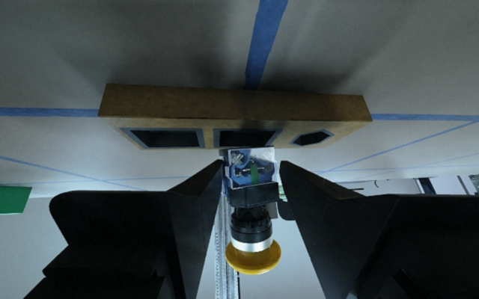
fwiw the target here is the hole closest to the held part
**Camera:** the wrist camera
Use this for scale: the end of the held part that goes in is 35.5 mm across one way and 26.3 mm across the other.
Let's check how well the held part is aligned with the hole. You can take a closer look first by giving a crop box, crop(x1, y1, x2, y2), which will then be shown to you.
crop(100, 59, 340, 299)
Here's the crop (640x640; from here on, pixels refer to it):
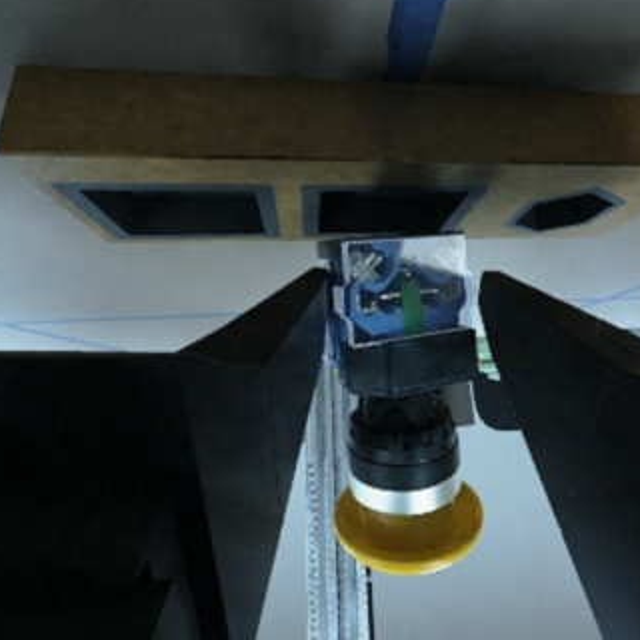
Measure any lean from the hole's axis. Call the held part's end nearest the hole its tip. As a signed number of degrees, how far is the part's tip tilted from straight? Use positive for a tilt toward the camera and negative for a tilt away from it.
+19°
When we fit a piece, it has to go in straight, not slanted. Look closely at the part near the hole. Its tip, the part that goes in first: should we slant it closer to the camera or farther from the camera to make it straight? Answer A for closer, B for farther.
B
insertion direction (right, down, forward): [-0.07, -0.94, 0.34]
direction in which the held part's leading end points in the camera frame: [-0.07, -1.00, 0.01]
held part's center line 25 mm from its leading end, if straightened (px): (394, 331)
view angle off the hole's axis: 67°
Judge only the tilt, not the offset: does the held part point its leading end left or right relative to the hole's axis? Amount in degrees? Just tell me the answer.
1° right
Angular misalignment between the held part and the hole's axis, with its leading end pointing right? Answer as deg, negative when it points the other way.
+1
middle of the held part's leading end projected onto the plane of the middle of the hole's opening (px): (384, 215)
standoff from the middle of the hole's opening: 6.1 mm
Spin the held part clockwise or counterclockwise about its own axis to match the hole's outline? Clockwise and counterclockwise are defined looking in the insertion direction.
counterclockwise
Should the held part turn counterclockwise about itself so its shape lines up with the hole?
yes
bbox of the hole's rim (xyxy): [317, 191, 469, 233]
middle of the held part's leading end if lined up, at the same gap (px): (388, 235)
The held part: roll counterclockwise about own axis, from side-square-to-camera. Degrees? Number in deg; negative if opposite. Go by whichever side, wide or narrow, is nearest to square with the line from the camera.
-23
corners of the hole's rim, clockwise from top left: (320, 191), (469, 192), (437, 232), (317, 233)
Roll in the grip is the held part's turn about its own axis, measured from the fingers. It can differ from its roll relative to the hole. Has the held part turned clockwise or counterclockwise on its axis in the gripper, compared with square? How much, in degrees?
19° clockwise
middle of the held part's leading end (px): (386, 236)
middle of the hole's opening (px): (387, 214)
